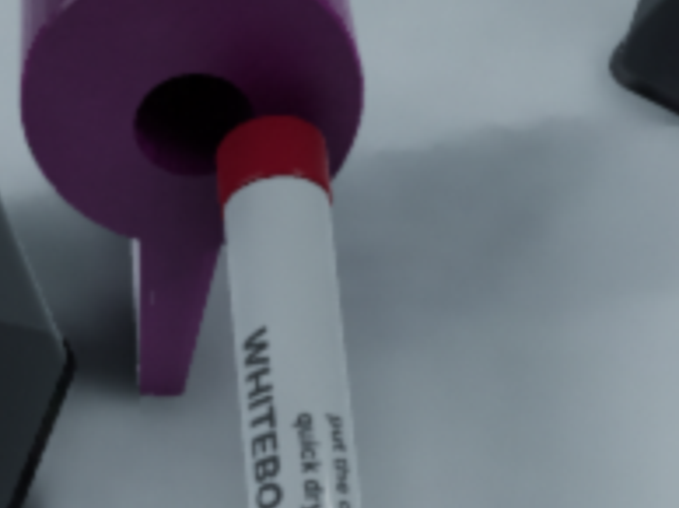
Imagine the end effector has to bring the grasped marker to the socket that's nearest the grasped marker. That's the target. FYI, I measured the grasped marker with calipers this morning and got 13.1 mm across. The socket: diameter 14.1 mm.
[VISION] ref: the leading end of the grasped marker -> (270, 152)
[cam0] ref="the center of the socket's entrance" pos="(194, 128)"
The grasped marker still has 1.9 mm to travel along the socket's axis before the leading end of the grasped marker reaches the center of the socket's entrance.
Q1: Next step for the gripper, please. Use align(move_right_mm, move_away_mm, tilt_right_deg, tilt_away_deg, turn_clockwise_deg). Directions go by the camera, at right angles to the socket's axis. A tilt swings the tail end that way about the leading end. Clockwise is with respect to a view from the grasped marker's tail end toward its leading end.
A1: align(-8.5, -3.0, 1, -11, 0)
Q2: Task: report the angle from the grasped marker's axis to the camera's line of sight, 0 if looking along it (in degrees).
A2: 54 degrees
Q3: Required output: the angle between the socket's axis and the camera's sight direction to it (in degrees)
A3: 42 degrees
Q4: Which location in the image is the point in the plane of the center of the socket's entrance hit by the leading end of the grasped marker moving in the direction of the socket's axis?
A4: (268, 139)
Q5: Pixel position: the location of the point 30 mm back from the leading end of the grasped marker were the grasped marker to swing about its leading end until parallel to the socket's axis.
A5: (298, 369)
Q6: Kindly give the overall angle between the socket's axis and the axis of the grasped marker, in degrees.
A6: 11 degrees
